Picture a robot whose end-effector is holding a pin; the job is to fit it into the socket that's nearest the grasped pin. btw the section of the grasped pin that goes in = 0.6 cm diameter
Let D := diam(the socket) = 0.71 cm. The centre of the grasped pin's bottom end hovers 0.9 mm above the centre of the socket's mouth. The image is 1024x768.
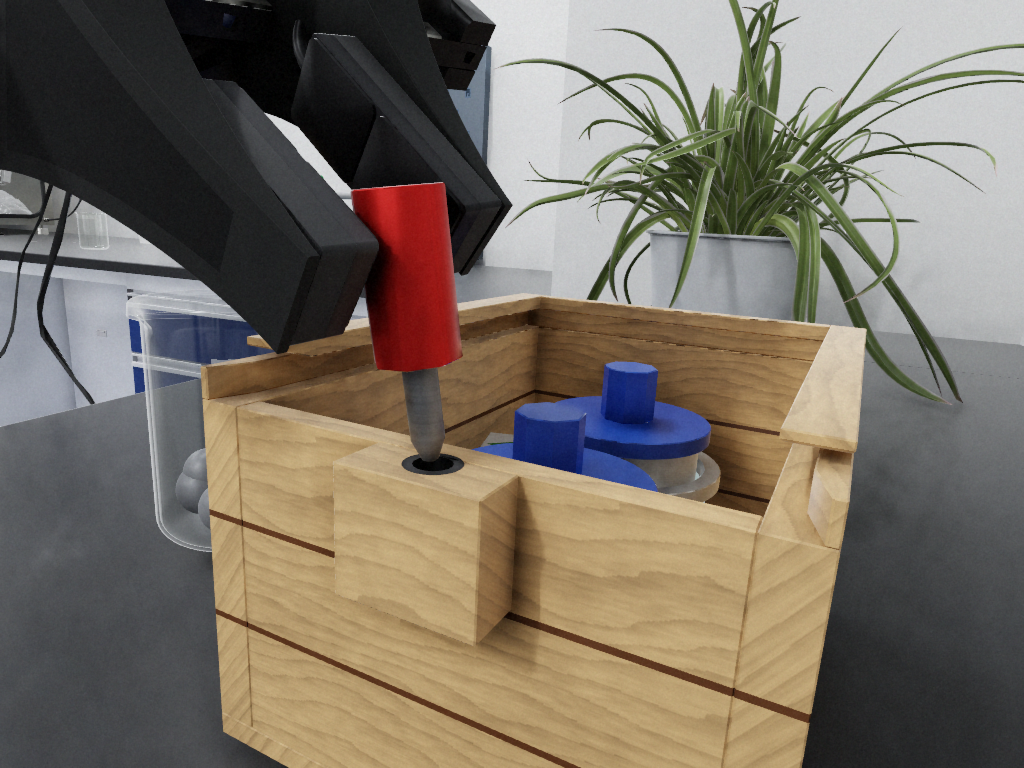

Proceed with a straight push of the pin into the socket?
No. Tilt the pin's upper end 7.6 degrees right and 2.4 degrees farther from the camera, pivoting on its leading end. Then push it straight in.
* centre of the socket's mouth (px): [433, 463]
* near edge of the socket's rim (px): [432, 471]
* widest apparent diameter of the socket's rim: 41 px
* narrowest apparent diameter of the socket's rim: 15 px
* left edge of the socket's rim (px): [412, 463]
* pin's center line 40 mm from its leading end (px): [401, 225]
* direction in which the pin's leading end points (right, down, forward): [0.08, 0.95, 0.29]
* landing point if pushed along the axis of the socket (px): [430, 464]
